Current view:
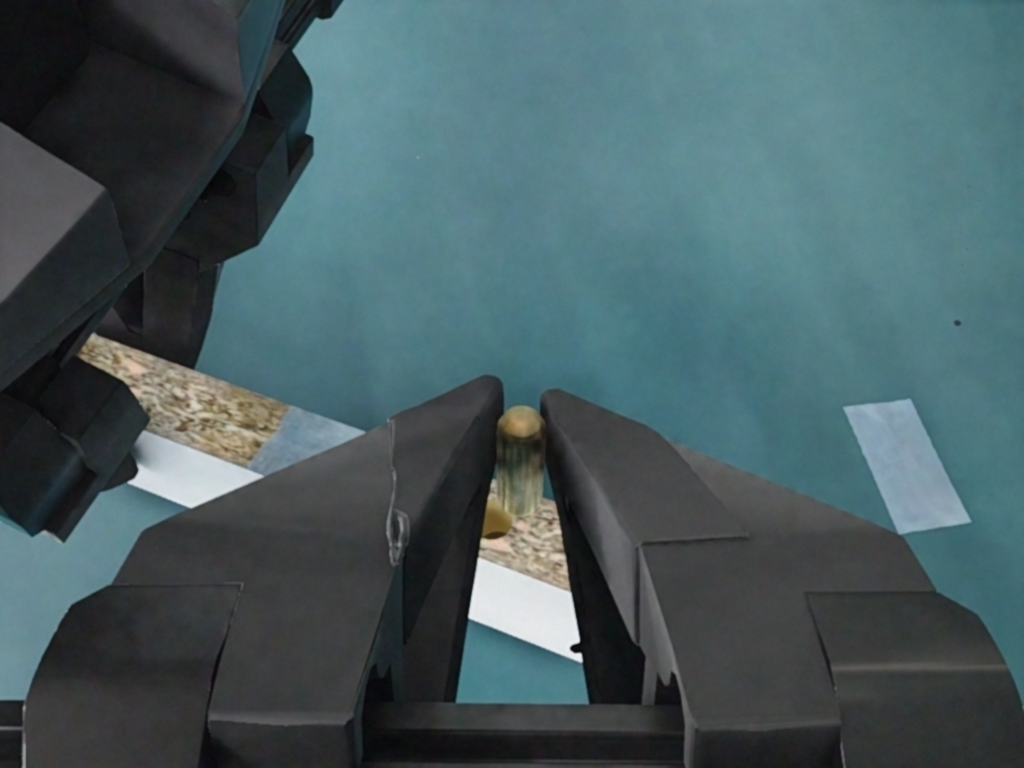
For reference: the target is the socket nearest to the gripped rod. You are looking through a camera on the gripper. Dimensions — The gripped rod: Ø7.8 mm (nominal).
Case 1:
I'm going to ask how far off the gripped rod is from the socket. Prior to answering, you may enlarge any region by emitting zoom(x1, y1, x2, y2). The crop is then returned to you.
zoom(430, 360, 660, 590)
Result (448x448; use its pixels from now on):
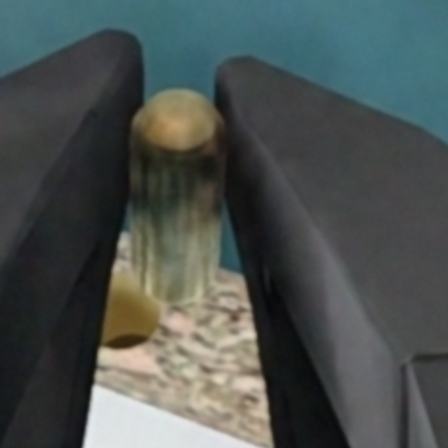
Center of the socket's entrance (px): (120, 311)
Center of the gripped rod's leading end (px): (173, 276)
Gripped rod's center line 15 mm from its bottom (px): (176, 184)
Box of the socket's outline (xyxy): [78, 272, 161, 351]
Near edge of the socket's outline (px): (126, 350)
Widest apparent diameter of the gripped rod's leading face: 80 px
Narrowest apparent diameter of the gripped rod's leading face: 69 px
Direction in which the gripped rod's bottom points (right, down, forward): [-0.01, 0.60, 0.80]
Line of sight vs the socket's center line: 21.0°
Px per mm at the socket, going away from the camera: 9.7
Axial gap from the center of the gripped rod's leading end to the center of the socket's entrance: 16.2 mm
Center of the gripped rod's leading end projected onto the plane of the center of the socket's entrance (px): (182, 338)
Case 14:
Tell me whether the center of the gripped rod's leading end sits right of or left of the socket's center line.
Right
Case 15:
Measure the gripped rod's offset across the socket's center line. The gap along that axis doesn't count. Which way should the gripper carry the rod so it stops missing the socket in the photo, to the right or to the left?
It should carry it to the left.
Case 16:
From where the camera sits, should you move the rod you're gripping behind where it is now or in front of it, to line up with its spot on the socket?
Behind
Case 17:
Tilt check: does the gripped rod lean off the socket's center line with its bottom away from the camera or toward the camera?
Toward
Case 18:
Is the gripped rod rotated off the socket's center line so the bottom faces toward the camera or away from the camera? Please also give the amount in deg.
8.1° toward
